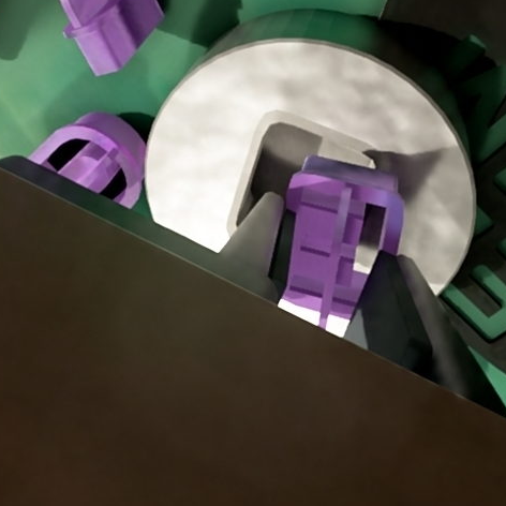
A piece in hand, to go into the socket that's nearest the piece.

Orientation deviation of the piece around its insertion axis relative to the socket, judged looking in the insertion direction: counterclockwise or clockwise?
counterclockwise
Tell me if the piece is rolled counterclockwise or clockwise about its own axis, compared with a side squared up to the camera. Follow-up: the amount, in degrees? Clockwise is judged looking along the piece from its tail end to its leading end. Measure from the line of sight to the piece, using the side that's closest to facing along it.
counterclockwise, 1 degree
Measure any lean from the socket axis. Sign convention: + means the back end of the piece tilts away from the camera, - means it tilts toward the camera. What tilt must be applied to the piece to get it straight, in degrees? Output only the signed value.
+4
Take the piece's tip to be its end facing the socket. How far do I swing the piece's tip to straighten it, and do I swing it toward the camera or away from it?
4°, toward the camera
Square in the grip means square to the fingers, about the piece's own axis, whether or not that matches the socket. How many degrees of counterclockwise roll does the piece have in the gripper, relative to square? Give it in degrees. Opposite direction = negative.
14
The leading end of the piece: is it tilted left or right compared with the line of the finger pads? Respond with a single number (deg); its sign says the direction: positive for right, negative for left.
0
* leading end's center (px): [342, 218]
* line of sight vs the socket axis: 33 degrees
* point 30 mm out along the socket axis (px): [273, 296]
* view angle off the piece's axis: 30 degrees
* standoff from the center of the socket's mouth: 3.5 mm
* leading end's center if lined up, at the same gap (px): [299, 206]
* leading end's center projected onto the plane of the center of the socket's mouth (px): [344, 208]
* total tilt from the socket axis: 4 degrees
